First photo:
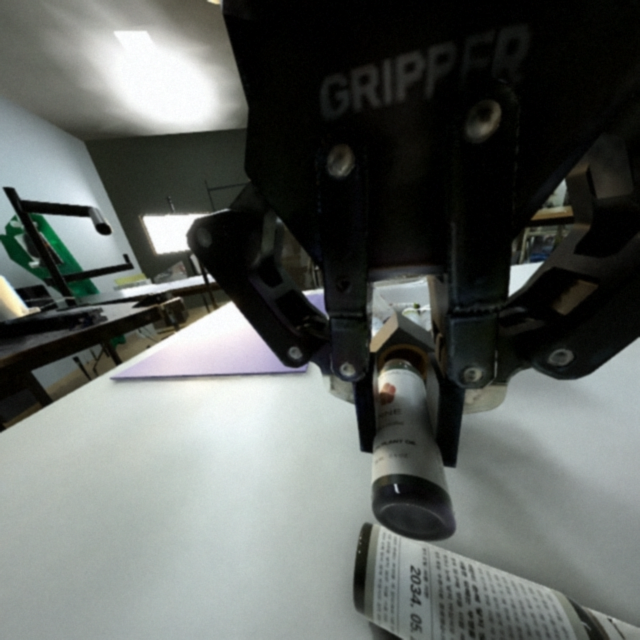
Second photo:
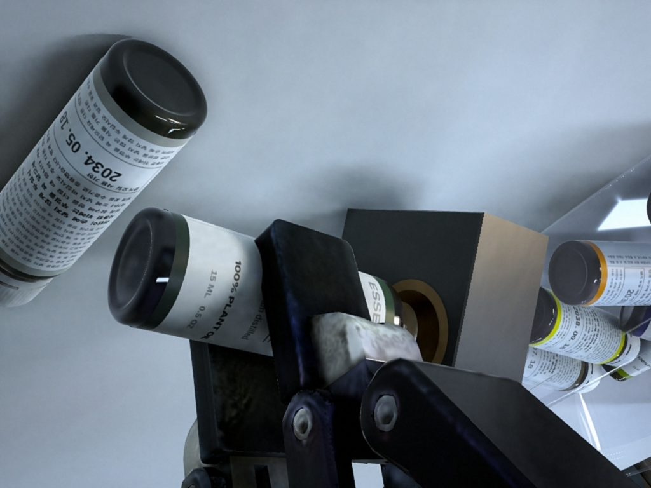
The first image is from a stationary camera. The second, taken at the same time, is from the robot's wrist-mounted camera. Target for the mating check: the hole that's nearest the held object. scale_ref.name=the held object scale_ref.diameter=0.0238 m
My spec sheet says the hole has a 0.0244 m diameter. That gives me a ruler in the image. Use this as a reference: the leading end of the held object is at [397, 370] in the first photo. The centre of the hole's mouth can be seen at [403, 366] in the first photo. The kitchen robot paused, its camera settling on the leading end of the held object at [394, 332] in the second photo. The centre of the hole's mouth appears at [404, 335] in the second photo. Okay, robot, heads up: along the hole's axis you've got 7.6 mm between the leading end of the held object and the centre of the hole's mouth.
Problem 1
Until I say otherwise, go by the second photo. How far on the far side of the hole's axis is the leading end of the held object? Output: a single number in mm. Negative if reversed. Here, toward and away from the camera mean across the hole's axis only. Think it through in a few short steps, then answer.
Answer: The second photo: leading end at [394, 332], hole at [404, 335]
The first photo: leading end at [397, 370], hole at [403, 366]
Let g be the gap along the axis, d the offset away from the second photo's camera, and s the offset downward in the second photo
s ≈ -0.3 mm
In the second photo it looks 2.4 mm out along the axis: 0.71 g + 0.7 d = 2.4
In the first photo it looks -3.4 mm across the axis (right is positive): 0.74 d + 0.68 s = -3.4
Solving: g = 7.6 mm, d = -4.3 mm
Answer: -4.3
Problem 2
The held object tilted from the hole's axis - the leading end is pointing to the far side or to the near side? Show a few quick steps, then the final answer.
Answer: Leading end at [394, 332]
50 mm back along its center line: [220, 286]
If it were straight, that would be at [221, 299]
The difference has a component of 3.8 px to the far side
At about 2.34 px/mm, that's 3.8 / 2.34 = 1.6 mm
Its tail end leans asin(1.6 / 50) = 2° that way, so its leading end points to the near side
Answer: near side
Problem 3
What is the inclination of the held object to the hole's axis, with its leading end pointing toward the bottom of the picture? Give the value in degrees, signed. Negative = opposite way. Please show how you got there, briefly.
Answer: Leading end at [394, 332]
50 mm back along its center line: [220, 286]
If it were straight, that would be at [221, 299]
The difference has a component of 13.0 px toward the top of the picture
At about 4.84 px/mm, that's 13.0 / 4.84 = 2.7 mm
Its tail end leans asin(2.7 / 50) = 3° that way, so its leading end points toward the bottom of the picture
Answer: 3
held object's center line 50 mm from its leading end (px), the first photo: [405, 455]
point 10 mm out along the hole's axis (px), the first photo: [405, 376]
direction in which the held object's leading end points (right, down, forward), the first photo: [0.26, -0.44, 0.86]
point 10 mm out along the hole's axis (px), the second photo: [376, 330]
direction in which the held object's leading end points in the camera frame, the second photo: [0.78, 0.27, 0.56]
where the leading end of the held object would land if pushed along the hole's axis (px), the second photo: [416, 336]
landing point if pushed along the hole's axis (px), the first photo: [397, 362]
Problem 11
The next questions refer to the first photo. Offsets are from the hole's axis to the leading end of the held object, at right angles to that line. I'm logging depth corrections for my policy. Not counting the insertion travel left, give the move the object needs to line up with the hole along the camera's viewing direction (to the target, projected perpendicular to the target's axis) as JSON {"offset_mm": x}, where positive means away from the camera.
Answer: {"offset_mm": 2.6}
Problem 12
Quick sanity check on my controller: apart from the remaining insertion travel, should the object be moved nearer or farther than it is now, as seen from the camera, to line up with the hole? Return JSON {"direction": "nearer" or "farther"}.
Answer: {"direction": "farther"}
